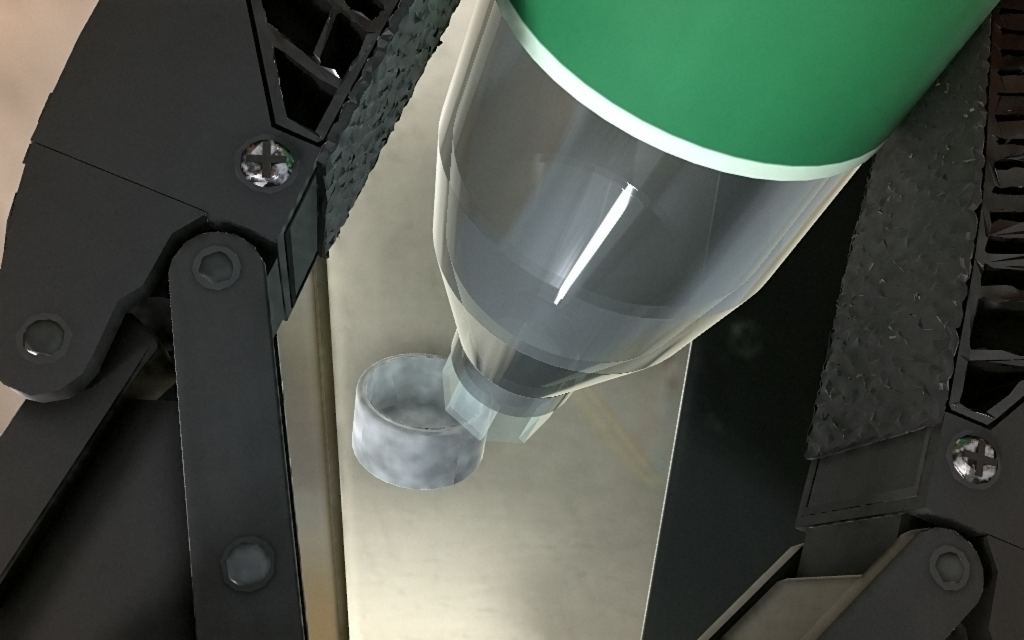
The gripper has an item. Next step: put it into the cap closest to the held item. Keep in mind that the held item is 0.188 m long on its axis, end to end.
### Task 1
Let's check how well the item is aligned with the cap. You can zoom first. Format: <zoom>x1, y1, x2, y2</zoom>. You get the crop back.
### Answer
<zoom>180, 0, 760, 580</zoom>
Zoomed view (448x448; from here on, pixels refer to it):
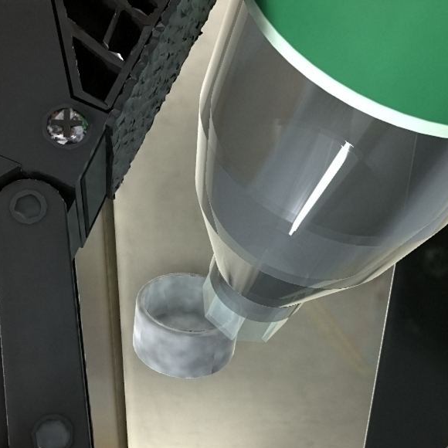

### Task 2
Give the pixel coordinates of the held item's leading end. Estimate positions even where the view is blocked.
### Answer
[244, 304]

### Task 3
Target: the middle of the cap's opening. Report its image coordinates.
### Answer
[189, 302]

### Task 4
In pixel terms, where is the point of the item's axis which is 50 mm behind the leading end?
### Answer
[311, 180]

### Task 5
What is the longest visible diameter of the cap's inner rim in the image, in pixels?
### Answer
92 px

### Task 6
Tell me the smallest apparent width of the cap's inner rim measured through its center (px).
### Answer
55 px

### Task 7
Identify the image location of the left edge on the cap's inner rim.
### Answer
[144, 295]

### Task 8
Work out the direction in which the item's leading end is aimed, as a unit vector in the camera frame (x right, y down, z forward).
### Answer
[-0.30, 0.58, 0.76]

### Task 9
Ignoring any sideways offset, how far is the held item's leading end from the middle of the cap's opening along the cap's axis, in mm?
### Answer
6.8 mm

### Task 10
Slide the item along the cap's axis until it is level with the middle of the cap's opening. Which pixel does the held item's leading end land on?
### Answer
[240, 324]

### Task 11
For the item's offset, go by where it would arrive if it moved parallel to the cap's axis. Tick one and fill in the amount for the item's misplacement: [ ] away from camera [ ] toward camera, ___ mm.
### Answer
Toward camera, 6.2 mm

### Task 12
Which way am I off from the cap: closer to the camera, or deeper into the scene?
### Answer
Closer to the camera.

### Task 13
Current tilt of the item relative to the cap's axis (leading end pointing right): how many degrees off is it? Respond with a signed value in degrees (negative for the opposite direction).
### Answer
-9.7

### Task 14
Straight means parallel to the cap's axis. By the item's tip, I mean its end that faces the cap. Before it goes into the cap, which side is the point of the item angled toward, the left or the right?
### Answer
It's angled toward the left.

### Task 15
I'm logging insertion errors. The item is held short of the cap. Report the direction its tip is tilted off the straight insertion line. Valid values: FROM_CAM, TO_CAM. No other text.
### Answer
FROM_CAM
